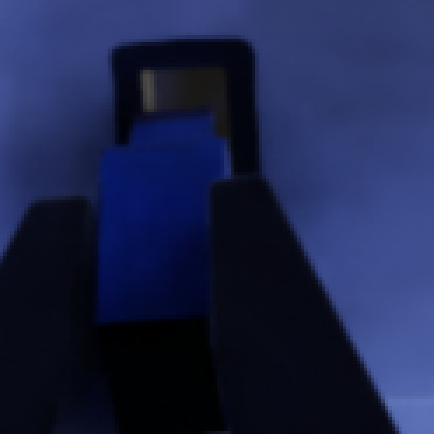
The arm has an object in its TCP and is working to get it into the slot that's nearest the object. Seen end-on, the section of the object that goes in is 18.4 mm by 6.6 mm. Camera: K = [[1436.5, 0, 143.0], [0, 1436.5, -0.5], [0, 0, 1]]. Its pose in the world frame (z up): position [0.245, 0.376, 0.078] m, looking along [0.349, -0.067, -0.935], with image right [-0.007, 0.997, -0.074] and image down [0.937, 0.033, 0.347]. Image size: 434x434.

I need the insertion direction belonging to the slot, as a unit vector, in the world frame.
[0.00, 0.00, -1.00]
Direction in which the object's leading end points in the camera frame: [0.07, -0.33, 0.94]
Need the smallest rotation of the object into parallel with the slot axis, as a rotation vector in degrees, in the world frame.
[0, 1, 0]
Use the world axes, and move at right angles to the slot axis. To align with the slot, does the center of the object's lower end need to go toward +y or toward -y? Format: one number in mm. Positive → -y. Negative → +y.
0
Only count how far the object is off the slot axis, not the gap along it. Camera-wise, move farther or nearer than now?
Nearer
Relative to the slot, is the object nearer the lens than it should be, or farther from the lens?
Farther
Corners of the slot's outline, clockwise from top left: (138, 69), (226, 65), (240, 265), (156, 267)
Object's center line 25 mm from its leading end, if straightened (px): (171, 379)
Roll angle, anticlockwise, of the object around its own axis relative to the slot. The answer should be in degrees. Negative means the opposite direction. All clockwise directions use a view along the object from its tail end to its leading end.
3
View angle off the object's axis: 28°
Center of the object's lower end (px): (187, 206)
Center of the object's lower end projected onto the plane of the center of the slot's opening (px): (189, 189)
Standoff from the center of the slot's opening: 3 mm
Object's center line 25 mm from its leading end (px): (171, 373)
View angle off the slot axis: 27°
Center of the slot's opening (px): (190, 169)
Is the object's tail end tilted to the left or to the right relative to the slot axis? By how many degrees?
0°
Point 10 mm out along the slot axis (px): (185, 226)
